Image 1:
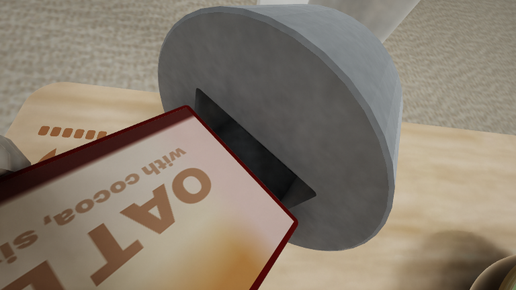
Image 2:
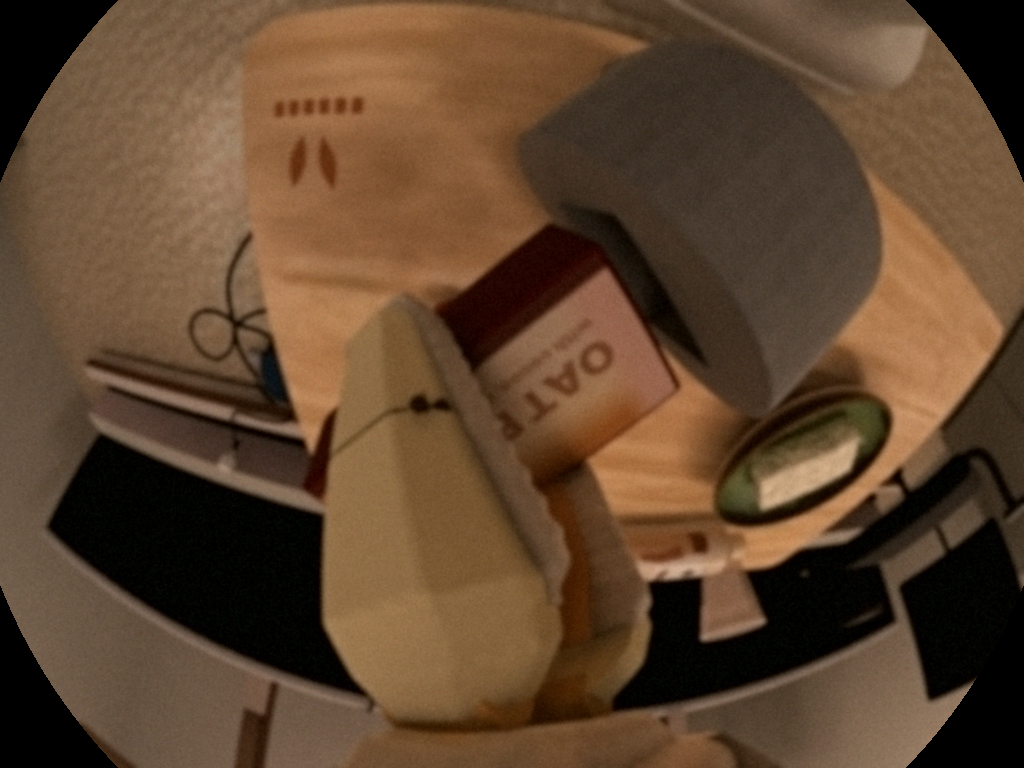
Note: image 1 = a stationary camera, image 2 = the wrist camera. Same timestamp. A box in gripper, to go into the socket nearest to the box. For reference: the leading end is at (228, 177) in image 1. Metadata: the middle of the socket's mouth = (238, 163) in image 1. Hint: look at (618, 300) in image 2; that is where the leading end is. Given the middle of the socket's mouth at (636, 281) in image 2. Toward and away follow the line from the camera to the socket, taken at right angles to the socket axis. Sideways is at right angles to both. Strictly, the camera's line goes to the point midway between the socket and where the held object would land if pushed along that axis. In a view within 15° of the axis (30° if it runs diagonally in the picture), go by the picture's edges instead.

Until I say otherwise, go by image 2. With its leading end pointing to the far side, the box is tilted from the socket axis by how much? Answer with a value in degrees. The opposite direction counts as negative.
1
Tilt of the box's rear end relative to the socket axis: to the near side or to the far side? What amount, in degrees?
near side, 1°
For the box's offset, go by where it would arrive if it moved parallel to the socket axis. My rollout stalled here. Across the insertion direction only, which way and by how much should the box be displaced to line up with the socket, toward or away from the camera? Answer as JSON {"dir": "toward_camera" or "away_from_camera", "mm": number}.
{"dir": "toward_camera", "mm": 1.9}
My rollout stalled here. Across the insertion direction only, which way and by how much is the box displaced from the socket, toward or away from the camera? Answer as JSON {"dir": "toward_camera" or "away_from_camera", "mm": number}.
{"dir": "away_from_camera", "mm": 1.9}
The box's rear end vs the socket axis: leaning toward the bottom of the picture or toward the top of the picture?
up
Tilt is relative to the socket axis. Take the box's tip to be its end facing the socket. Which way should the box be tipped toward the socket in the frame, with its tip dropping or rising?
rising
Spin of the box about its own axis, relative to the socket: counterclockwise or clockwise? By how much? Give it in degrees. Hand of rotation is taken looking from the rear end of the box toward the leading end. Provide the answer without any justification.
0°
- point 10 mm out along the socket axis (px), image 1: (224, 176)
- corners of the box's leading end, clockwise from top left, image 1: (187, 101), (302, 221), (258, 233), (187, 153)
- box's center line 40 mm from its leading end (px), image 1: (135, 255)
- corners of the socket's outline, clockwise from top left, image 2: (556, 202), (615, 214), (711, 371), (646, 321)
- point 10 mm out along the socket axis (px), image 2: (614, 301)
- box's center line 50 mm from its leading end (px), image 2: (501, 391)
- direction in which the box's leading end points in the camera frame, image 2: [0.78, -0.60, -0.18]
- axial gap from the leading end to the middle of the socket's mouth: 8.5 mm
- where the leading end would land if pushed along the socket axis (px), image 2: (636, 284)
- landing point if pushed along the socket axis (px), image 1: (240, 166)
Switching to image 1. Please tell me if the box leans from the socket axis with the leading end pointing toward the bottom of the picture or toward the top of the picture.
down
